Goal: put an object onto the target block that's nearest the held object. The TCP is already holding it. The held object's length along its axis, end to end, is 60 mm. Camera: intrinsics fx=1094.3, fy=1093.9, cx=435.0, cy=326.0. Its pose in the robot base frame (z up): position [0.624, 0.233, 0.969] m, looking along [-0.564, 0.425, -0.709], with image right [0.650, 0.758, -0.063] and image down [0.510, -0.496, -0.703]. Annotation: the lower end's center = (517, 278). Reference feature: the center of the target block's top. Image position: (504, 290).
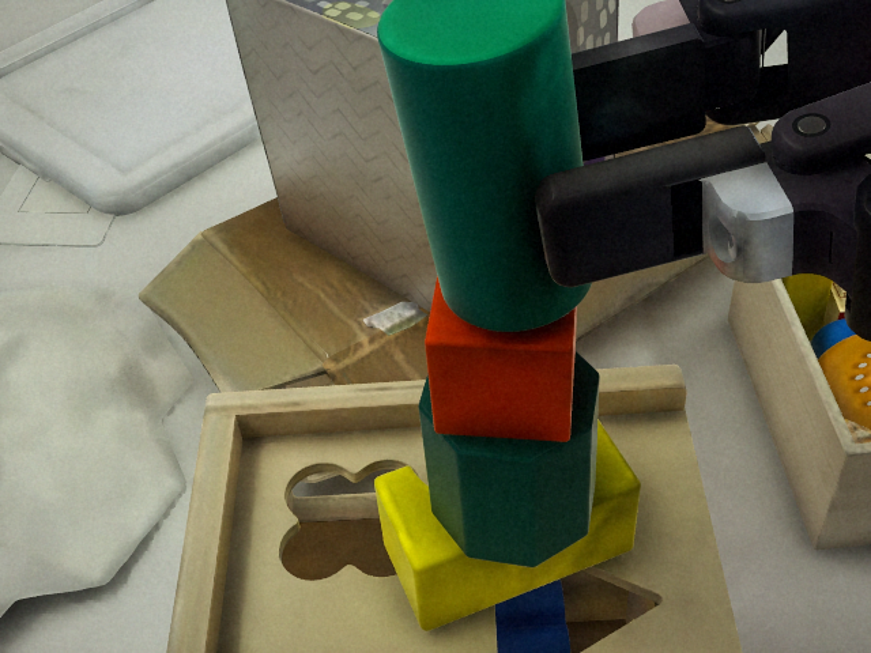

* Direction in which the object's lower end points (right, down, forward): [0.19, 0.68, 0.71]
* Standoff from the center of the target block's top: 2.8 mm
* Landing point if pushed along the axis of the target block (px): (517, 288)
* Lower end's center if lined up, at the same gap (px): (504, 280)

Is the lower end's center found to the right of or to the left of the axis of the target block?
Right

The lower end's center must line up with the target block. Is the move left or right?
Left

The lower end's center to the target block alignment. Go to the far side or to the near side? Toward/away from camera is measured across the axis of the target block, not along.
Near side

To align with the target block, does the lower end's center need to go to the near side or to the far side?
Near side

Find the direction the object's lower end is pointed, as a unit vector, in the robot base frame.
[0.07, 0.11, -0.99]

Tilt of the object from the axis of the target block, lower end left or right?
Right

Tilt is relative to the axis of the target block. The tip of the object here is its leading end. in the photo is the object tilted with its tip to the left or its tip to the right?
right

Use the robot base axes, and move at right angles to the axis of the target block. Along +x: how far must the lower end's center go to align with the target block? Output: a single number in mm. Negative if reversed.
-1.4

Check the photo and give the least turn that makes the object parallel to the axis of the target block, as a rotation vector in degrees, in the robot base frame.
[-6, 4, 0]
